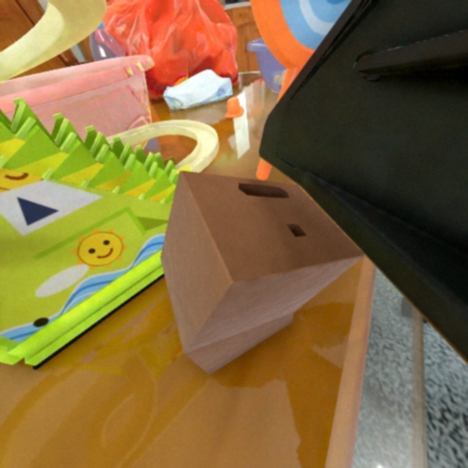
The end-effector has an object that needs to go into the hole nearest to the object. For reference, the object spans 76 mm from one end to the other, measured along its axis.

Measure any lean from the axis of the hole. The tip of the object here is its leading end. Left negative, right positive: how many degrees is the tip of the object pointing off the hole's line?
10°
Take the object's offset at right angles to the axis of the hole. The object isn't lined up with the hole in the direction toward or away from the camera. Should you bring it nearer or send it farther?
Nearer
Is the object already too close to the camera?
No
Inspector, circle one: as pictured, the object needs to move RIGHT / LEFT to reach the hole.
Right
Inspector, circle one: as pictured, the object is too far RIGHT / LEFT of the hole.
Left
